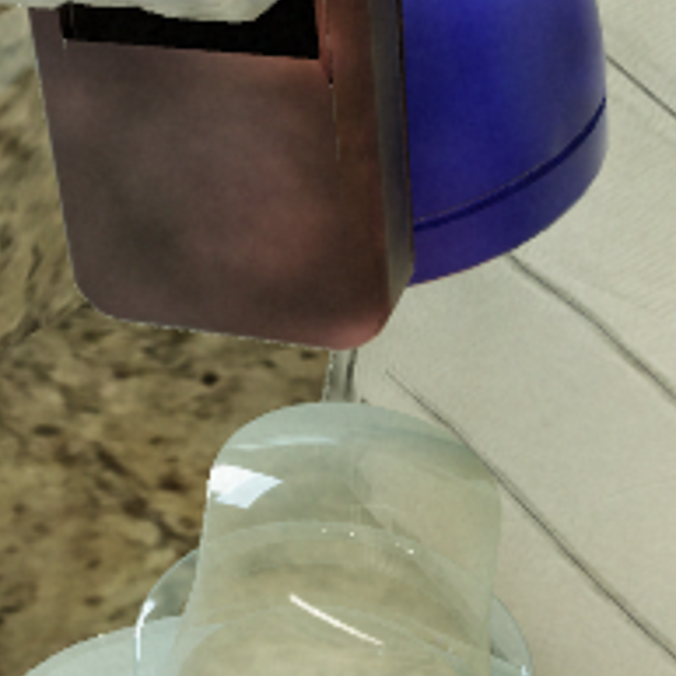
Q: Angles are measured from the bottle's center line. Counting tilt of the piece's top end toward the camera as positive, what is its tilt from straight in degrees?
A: -4°
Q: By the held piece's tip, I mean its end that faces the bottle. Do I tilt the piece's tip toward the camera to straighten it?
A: No.
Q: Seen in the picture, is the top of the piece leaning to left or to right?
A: left
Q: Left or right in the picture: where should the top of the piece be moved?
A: Right
